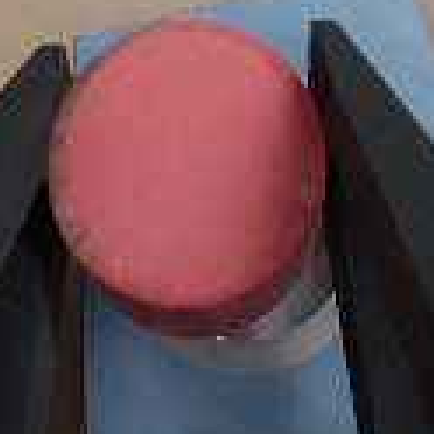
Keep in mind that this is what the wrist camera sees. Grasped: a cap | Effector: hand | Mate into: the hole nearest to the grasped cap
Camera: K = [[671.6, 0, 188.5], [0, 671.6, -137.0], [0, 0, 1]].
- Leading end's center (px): (195, 188)
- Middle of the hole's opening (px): (239, 202)
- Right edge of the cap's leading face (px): (320, 187)
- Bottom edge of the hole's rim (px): (245, 342)
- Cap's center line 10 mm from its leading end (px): (189, 163)
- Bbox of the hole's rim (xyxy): [130, 88, 356, 341]
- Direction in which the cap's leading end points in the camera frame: [0.08, 0.66, 0.75]
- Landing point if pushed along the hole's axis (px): (218, 210)
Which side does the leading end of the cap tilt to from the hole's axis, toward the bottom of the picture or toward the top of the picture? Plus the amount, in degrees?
4 deg down
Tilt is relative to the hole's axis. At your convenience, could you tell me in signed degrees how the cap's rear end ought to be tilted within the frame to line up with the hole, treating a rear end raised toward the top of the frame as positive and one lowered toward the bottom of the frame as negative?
-4°
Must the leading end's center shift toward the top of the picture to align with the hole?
Yes
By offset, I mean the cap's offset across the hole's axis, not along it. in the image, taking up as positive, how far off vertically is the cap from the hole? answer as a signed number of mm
-1.0 mm
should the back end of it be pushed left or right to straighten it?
left
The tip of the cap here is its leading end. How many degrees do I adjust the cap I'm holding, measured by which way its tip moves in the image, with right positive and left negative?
9°
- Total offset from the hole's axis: 3.4 mm
